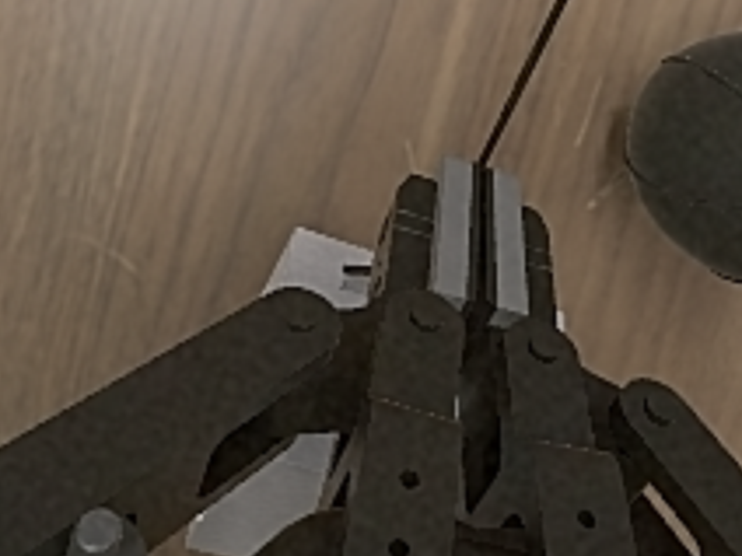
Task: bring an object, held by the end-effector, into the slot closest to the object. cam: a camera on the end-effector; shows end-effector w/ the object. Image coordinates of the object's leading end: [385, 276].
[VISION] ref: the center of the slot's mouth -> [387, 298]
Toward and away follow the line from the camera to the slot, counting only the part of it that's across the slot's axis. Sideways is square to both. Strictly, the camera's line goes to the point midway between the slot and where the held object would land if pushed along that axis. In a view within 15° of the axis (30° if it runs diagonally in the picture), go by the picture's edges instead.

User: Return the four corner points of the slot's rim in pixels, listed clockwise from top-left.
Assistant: [342, 279], [431, 307], [430, 316], [340, 288]
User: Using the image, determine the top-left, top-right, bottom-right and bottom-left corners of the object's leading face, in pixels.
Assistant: [340, 271], [426, 275], [428, 281], [341, 278]
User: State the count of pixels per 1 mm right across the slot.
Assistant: 4.9
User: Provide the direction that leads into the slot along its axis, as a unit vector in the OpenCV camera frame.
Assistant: [-0.39, 0.62, 0.68]
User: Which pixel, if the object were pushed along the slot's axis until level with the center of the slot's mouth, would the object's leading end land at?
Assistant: [375, 292]
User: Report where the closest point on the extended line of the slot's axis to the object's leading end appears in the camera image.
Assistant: [397, 282]
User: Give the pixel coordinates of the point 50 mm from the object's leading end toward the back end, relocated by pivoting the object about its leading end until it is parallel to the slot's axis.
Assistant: [490, 109]
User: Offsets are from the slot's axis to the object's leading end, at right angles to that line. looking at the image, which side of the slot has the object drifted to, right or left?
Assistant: left
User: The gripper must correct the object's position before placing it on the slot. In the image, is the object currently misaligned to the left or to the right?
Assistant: To the left
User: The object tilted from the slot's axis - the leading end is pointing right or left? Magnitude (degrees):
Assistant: Right, 5.8°
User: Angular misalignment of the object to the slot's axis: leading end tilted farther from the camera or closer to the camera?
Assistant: Closer
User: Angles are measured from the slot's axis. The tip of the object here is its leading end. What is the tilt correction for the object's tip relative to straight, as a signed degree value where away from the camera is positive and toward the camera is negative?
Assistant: +4.0°
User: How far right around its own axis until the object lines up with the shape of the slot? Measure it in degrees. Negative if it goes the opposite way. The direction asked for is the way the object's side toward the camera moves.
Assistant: -16.5
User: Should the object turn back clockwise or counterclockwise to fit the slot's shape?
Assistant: clockwise
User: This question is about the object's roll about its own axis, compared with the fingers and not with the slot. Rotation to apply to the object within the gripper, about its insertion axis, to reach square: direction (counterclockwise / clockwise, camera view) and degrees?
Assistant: clockwise, 16.6°
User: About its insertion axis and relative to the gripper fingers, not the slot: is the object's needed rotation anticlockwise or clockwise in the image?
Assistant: clockwise
